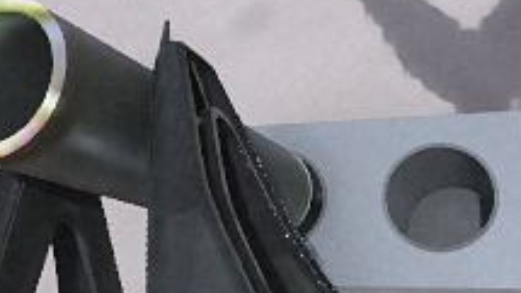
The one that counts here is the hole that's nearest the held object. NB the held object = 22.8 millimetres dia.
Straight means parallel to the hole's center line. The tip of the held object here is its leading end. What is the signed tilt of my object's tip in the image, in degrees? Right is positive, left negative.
4°
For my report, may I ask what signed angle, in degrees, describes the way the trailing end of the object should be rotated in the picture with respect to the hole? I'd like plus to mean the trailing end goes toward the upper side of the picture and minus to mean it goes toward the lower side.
+7°
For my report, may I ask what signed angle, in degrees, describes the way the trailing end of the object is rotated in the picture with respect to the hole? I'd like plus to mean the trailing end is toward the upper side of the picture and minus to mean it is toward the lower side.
-7°
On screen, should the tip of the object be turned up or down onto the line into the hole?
down
